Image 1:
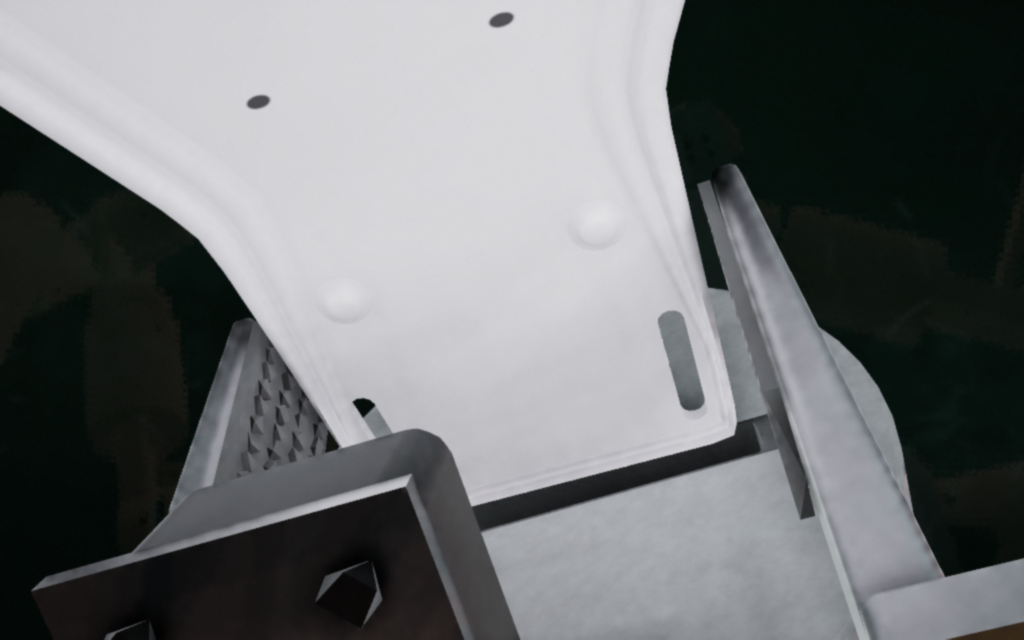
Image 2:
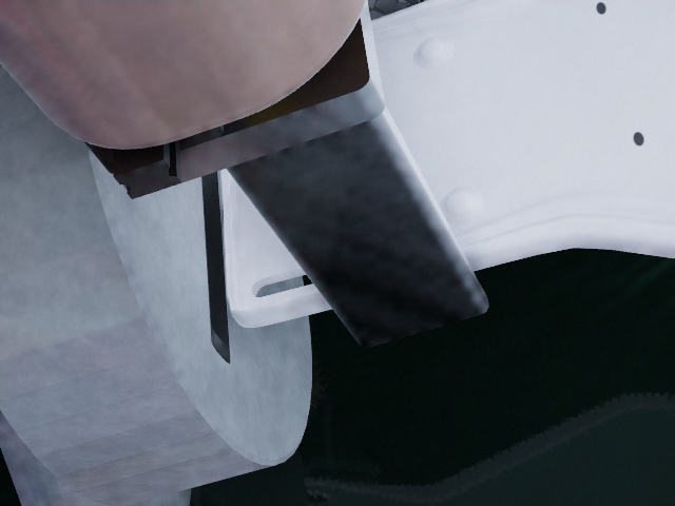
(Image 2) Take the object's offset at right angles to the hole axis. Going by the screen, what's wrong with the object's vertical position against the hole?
It's low
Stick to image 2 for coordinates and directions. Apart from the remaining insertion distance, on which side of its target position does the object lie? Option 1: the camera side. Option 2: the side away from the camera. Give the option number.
2
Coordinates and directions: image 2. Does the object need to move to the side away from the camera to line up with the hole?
No
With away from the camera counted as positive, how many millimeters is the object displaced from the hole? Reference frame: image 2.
2.3 mm
